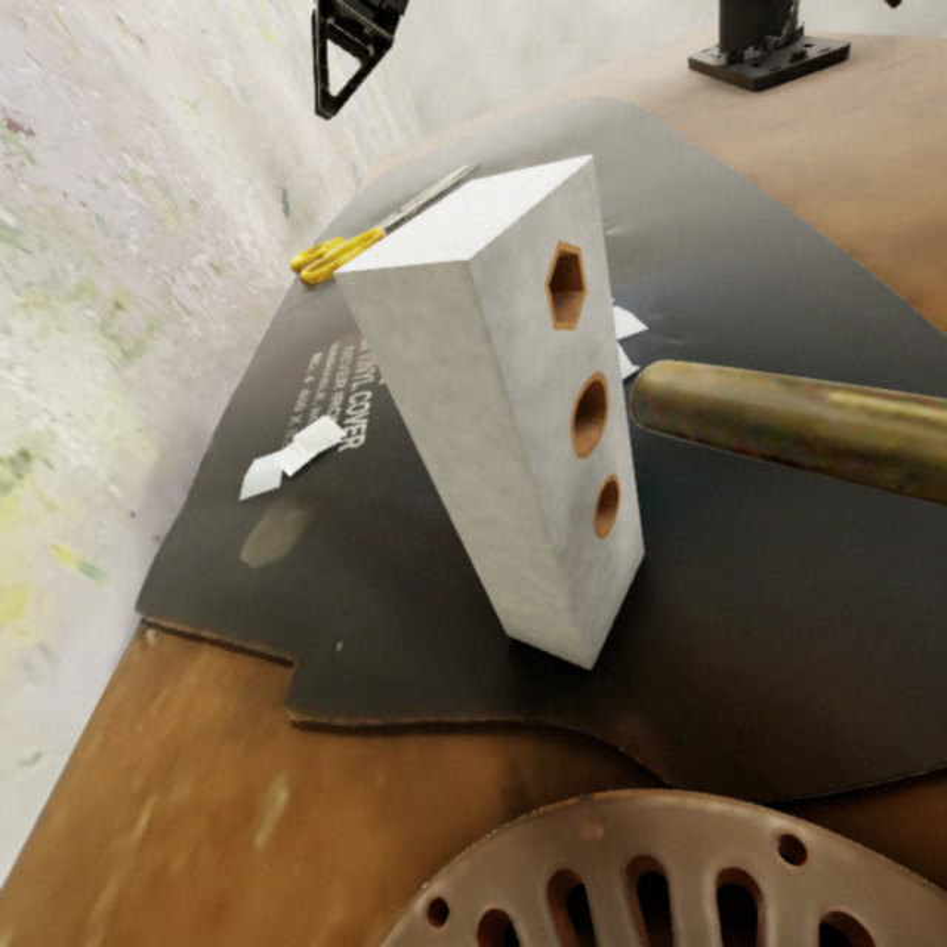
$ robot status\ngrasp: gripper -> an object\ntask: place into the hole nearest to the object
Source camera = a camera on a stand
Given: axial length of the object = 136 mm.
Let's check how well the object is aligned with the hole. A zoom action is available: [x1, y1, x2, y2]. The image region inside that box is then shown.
[397, 90, 947, 640]
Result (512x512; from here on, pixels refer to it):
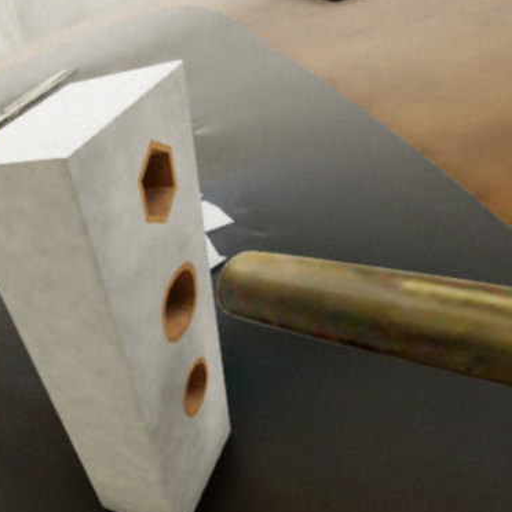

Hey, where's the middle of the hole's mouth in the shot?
(180, 302)

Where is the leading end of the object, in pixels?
(227, 280)

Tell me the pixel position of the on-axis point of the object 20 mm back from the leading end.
(343, 303)

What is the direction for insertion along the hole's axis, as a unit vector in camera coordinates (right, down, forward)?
[-0.80, -0.17, 0.58]

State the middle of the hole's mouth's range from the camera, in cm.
9.6 cm

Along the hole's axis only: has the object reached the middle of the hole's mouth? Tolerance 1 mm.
No

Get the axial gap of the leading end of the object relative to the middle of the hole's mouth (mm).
8.9

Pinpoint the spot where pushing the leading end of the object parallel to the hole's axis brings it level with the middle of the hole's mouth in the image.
(182, 277)

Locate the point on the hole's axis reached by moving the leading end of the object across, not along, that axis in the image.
(224, 307)

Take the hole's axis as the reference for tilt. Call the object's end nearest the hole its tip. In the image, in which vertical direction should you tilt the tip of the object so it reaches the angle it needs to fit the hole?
Down

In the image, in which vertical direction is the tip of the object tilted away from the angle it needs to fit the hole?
Up

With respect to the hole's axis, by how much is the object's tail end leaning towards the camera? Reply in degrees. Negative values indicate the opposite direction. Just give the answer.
7
